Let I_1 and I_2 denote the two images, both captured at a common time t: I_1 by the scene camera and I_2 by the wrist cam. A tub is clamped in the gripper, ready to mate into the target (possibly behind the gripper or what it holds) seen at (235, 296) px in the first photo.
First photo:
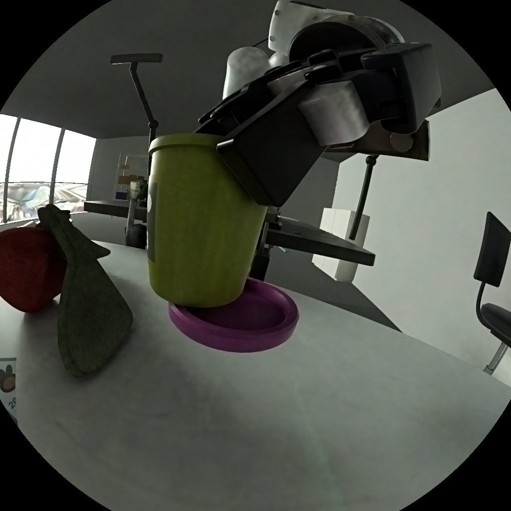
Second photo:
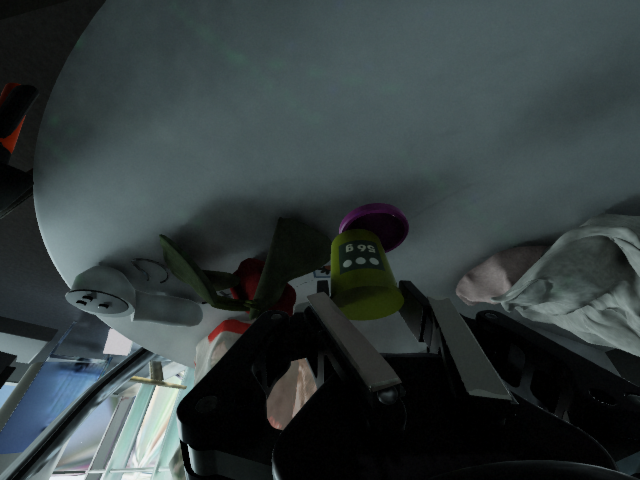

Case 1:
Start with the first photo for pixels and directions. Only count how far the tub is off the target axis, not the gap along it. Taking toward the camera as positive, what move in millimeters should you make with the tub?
5 mm
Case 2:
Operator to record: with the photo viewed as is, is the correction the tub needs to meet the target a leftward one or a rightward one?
Rightward
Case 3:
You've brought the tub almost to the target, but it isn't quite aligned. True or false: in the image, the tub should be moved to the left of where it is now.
False
